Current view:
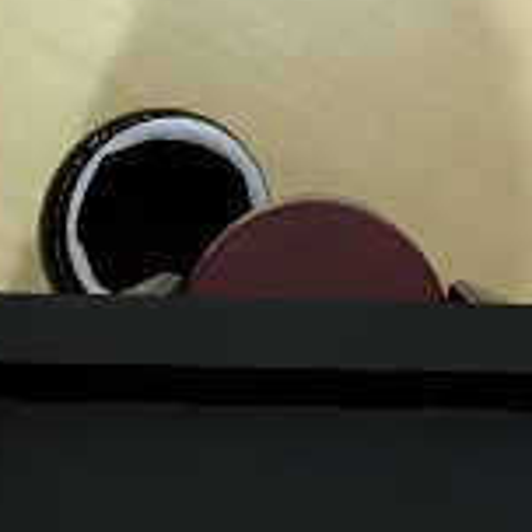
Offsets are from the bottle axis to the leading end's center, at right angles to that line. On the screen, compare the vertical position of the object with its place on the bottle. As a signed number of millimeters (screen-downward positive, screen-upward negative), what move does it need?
-17.5 mm
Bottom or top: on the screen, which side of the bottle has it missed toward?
bottom
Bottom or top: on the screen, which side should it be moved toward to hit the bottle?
top
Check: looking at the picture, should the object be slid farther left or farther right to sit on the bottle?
Farther left
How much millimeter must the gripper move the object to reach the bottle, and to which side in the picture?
18.9 mm to the left
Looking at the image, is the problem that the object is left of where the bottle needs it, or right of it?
It's right of it.
